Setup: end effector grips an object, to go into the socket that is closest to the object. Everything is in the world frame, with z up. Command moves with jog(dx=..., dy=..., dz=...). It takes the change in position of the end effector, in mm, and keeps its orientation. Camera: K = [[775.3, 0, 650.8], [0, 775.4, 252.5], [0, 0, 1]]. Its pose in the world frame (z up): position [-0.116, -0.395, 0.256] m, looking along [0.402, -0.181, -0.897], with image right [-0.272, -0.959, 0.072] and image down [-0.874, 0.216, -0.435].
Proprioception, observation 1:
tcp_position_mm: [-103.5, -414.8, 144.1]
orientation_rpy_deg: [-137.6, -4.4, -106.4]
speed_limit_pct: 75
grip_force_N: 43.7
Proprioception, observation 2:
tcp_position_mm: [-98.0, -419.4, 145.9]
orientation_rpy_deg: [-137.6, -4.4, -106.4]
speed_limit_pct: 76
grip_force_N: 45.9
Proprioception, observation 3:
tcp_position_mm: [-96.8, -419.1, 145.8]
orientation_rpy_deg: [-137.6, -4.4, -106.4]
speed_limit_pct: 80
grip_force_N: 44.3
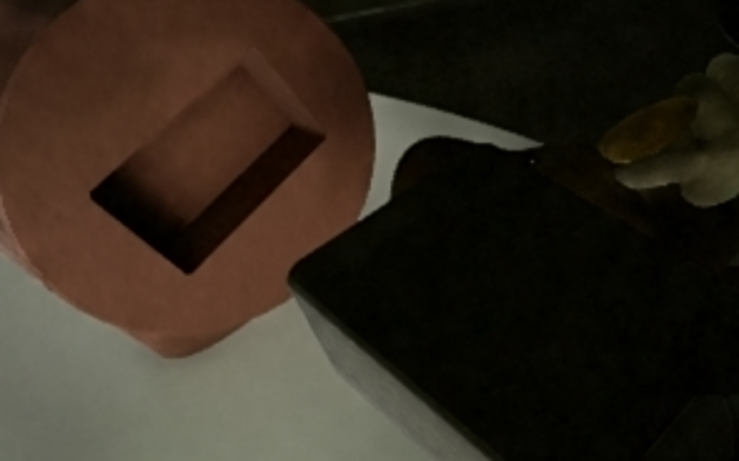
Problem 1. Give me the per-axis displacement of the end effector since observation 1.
[6.7, -4.3, 1.7]
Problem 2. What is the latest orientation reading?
[-137.6, -4.4, -106.4]
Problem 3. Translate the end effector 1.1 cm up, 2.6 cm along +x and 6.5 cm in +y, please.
jog(dx=26.0, dy=65.0, dz=11.0)
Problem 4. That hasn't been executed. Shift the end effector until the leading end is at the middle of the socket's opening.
jog(dx=45.5, dy=42.6, dz=-20.1)
